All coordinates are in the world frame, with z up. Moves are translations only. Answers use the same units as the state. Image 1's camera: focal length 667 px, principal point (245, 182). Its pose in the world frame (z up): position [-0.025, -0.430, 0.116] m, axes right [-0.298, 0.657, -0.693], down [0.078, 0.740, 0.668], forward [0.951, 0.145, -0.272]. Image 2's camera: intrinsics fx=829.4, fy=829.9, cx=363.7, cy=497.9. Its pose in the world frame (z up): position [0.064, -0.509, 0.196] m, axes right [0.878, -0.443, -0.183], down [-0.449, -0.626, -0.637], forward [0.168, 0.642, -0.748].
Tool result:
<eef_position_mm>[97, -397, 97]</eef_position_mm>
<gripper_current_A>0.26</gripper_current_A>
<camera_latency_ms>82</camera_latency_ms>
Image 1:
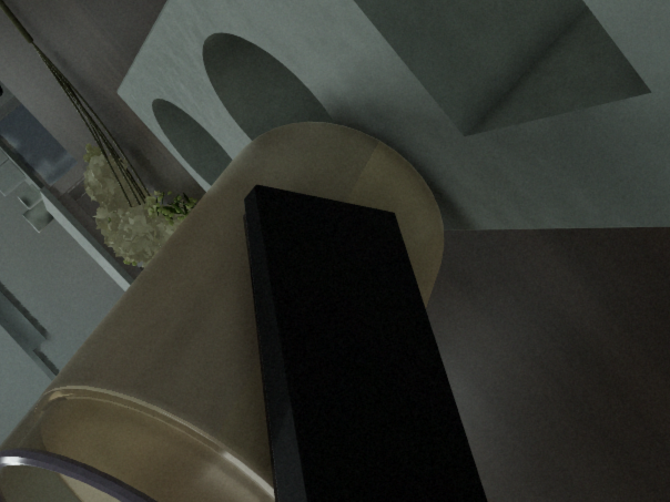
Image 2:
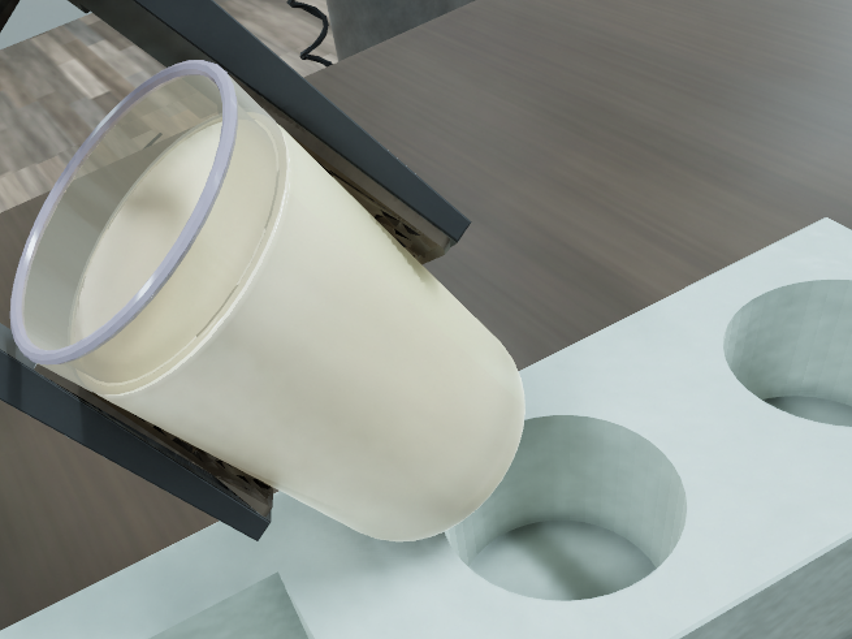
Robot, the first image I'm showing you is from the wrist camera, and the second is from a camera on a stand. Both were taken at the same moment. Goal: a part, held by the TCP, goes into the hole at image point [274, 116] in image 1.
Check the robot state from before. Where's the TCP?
[97, -397, 97]

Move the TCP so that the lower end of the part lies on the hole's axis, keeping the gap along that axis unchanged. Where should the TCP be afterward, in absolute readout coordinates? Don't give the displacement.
[115, -420, 97]

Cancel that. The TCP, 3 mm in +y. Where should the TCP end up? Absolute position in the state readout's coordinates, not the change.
[97, -394, 97]

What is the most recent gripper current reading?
0.26 A
